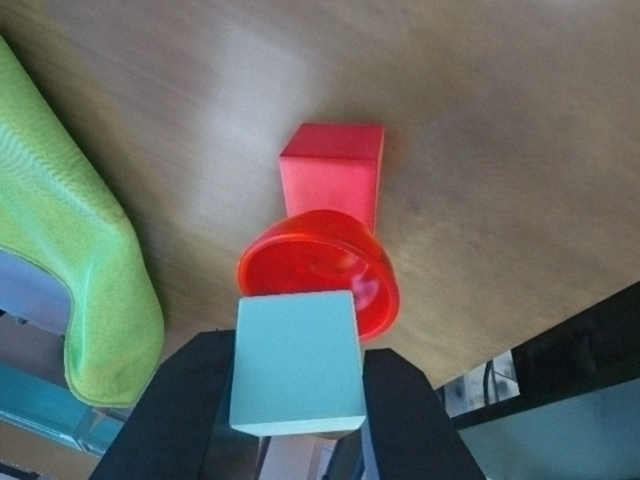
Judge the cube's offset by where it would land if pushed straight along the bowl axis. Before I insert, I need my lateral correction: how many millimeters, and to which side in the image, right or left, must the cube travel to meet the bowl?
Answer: 2.2 mm, right

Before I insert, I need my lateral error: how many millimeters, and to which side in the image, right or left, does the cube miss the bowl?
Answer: 2.2 mm, left

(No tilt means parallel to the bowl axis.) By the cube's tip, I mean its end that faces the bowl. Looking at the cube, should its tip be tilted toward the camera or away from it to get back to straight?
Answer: away

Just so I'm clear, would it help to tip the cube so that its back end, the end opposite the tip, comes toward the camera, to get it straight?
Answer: Yes

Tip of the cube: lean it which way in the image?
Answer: Right

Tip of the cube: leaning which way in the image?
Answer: Left

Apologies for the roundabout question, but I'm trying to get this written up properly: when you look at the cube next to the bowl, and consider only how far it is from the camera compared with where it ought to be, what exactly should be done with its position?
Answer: Move it farther from the camera

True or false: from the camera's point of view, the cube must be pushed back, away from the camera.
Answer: True
